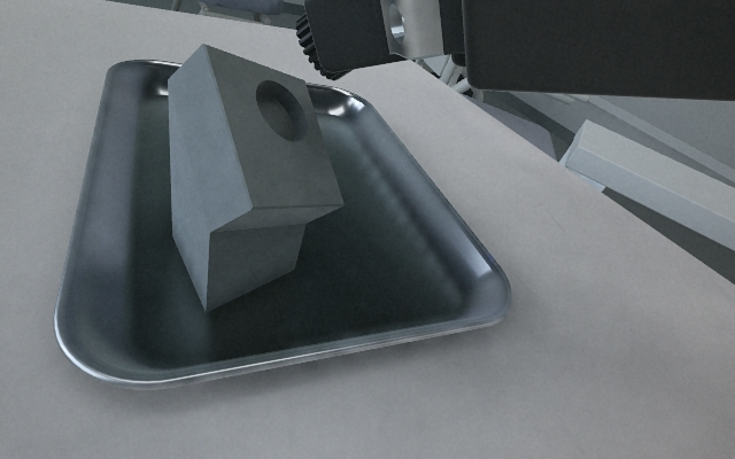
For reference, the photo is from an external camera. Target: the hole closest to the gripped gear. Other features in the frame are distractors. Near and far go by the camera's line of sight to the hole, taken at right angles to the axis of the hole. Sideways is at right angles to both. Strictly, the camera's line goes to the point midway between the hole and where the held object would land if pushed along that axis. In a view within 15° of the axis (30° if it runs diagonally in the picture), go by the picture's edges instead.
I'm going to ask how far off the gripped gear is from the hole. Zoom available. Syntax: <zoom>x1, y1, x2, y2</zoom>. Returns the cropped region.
<zoom>210, 0, 400, 190</zoom>
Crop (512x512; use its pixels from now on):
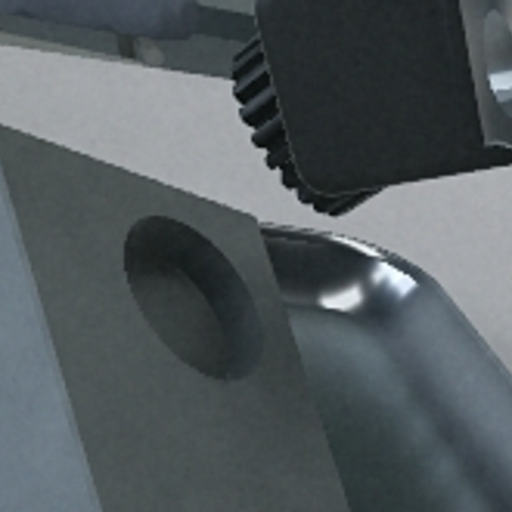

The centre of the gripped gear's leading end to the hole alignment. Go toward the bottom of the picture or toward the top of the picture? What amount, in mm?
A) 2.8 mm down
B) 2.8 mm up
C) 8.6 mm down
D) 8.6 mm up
C

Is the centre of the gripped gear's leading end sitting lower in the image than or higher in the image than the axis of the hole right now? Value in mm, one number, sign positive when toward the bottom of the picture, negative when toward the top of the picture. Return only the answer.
-8.6
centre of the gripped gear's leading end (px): [292, 135]
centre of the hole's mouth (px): [197, 298]
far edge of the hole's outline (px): [234, 268]
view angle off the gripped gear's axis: 65°
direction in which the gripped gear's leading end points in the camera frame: [-0.81, 0.31, 0.50]
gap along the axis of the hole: 22.0 mm
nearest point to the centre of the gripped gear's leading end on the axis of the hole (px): [318, 212]
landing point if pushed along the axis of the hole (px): [175, 228]
